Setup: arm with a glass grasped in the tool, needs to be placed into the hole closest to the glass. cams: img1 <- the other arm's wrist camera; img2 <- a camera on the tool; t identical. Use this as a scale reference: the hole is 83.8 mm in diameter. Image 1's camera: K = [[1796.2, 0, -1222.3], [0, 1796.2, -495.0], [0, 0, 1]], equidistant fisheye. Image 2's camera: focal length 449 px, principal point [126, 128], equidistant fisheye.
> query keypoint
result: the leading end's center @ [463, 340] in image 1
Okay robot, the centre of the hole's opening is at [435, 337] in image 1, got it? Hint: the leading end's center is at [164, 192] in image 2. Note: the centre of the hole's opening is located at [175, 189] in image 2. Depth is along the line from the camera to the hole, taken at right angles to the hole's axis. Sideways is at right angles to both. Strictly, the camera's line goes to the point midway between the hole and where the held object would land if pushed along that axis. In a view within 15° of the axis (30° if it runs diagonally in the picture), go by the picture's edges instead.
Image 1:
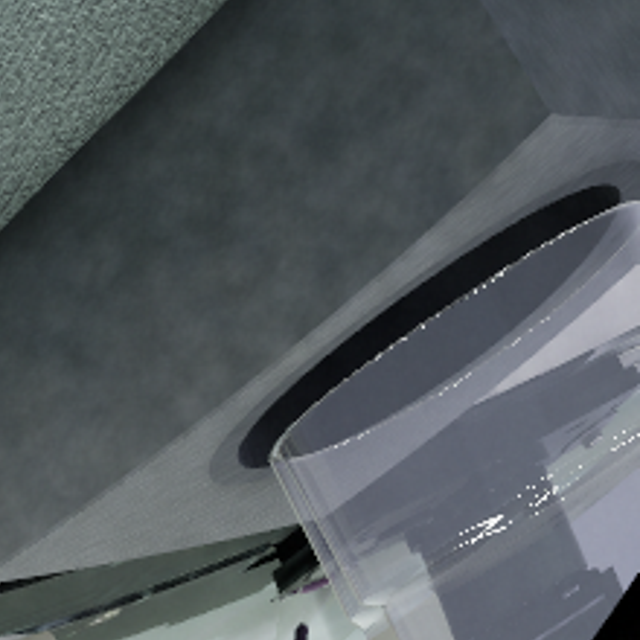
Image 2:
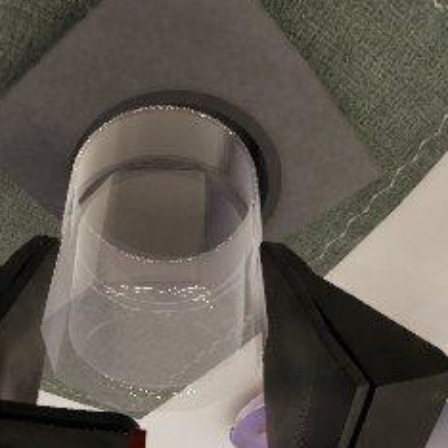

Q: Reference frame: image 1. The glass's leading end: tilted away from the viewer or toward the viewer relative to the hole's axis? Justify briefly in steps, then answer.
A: If it were straight, the glass would be seen about 78° from end-on
It's seen about 81° from end-on
Its rear end leans 81 - 78 = 3° away from the viewer, so its leading end points toward the viewer
=> Toward
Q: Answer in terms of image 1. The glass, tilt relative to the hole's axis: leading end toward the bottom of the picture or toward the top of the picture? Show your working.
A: Leading end at [463, 340]
30 mm back along its center line: [523, 483]
If it were straight, that would be at [528, 479]
The difference has a component of 6.0 px toward the bottom of the picture
At about 5.79 px/mm, that's 6.0 / 5.79 = 1.0 mm
Its rear end leans asin(1.0 / 30) = 2° that way, so its leading end points toward the top of the picture
=> Up
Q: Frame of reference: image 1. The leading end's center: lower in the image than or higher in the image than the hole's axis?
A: Higher
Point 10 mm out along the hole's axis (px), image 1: [456, 383]
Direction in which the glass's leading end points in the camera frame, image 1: [0.01, -0.62, 0.78]
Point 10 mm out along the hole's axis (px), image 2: [174, 202]
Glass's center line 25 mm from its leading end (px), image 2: [162, 227]
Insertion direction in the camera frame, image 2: [0.11, -0.46, 0.88]
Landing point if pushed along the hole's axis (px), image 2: [164, 188]
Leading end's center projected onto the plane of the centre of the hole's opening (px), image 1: [456, 324]
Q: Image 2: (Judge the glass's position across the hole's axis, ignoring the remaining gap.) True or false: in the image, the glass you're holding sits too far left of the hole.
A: True
